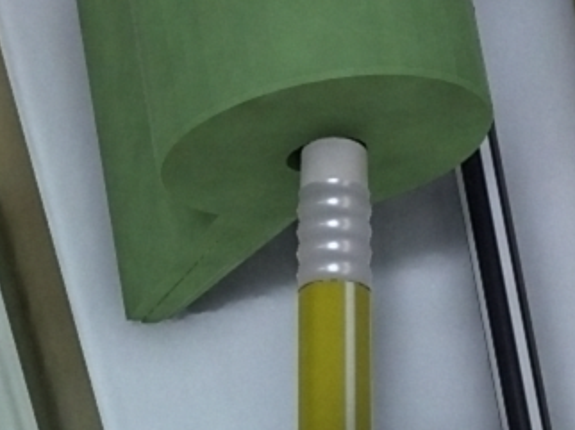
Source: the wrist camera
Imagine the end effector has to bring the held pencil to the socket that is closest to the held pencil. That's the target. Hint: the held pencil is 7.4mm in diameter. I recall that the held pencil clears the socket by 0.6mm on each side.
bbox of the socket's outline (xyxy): [286, 137, 366, 172]

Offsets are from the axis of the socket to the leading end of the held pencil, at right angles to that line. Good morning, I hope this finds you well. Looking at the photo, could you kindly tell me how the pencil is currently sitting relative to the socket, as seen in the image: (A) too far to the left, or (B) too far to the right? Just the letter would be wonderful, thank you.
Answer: B

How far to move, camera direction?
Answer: 4.2 mm away from the camera.

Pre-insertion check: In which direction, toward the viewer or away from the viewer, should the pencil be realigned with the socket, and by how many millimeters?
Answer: Away from the viewer, 4.2 mm
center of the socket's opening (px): (326, 155)

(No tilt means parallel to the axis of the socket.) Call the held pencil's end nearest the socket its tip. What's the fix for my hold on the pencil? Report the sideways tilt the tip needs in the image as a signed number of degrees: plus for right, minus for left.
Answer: -9°

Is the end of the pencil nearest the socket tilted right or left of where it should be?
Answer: right
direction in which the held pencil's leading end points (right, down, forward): [0.00, -0.99, 0.17]
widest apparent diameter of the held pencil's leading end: 66 px
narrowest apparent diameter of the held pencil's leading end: 30 px
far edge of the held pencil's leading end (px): (336, 162)
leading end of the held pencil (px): (334, 147)
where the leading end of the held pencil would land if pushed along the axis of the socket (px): (332, 137)
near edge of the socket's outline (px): (323, 139)
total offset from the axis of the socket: 4.3 mm
